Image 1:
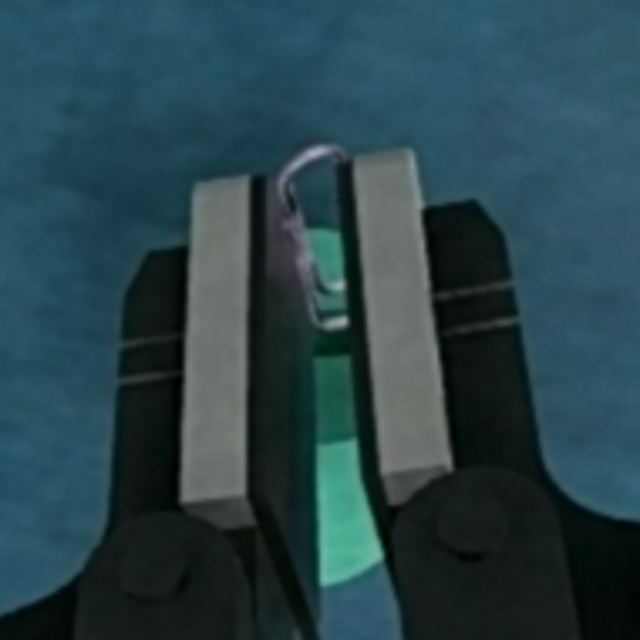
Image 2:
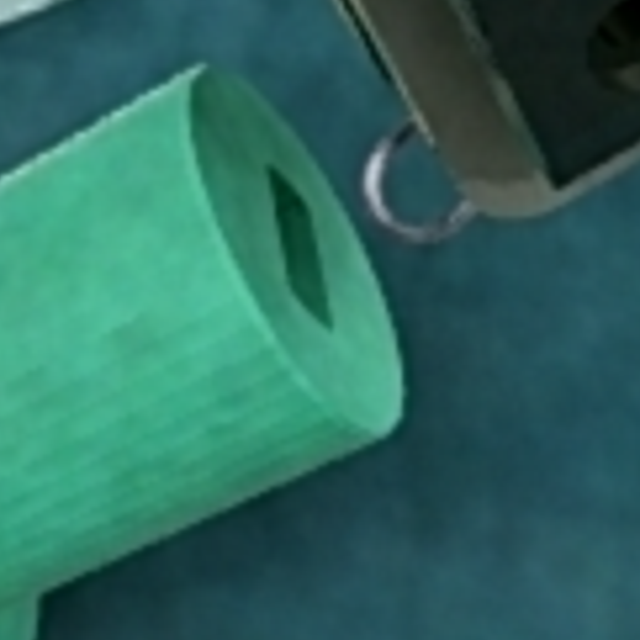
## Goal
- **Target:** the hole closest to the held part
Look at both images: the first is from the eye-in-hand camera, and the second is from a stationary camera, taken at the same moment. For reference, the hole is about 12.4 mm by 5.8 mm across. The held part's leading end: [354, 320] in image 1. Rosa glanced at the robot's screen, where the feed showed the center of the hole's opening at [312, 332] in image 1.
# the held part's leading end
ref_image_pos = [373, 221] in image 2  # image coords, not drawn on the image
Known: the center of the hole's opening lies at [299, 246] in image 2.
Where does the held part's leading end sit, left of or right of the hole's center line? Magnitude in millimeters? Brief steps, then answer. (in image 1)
Leading end at [354, 320], hole at [312, 332]
Gap along the axis ≈ 6.4 mm
Pushed straight in, it lands at [349, 354]
Its miss has a component of 39.7 px right
Scale that way ≈ 9.66 px/mm
Offset = 39.7 / 9.66 = 4.1 mm
Answer: 4.1 mm right
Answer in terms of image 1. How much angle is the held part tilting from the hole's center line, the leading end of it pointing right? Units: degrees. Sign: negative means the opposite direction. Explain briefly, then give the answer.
Leading end at [354, 320]
20 mm back along its center line: [319, 211]
If it were straight, that would be at [369, 197]
The difference has a component of 48.6 px left
At about 10.98 px/mm, that's 48.6 / 10.98 = 4.4 mm
Its rear end leans asin(4.4 / 20) = 13° that way, so its leading end points right
Answer: 13
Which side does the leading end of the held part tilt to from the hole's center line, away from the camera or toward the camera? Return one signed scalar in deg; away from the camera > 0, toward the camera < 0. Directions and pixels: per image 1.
5
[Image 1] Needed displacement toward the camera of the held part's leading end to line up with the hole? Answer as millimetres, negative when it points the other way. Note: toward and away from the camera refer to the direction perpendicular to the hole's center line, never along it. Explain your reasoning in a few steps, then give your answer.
Image 1: leading end at [354, 320], hole at [312, 332]
Image 2: leading end at [373, 221], hole at [299, 246]
Let g be the gap along the axis, d the offset away from image 1's camera, and s the offset to the right in image 1
s ≈ 4.1 mm
In image 1 it looks 1.7 mm out along the axis: 0.56 g + 0.83 d - 0.02 s = 1.7
In image 2 it looks 4.8 mm out along the axis: 0.96 g + 0.17 d - 0.23 s = 4.8
Solving: g = 6.4 mm, d = -2.1 mm
Answer: -2.1
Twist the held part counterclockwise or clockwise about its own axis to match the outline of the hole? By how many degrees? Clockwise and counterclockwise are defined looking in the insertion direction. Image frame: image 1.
23° clockwise
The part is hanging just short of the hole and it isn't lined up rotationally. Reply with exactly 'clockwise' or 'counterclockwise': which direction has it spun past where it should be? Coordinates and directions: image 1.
counterclockwise
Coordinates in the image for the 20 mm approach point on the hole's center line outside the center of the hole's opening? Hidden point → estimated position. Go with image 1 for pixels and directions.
[322, 216]
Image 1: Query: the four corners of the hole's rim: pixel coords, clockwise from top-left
[251, 310], [369, 308], [373, 355], [253, 357]
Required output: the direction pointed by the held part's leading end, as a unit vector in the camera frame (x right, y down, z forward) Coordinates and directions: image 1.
[0.15, 0.55, 0.82]
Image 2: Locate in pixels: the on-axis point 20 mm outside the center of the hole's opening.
[579, 103]
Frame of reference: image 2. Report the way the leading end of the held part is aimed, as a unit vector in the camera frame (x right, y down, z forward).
[-0.72, 0.60, 0.35]
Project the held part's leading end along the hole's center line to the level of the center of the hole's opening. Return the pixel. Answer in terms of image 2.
[285, 266]
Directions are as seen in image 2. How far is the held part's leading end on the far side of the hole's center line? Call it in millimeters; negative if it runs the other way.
-4.6
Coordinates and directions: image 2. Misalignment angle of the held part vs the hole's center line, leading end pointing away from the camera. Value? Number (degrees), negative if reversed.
-7
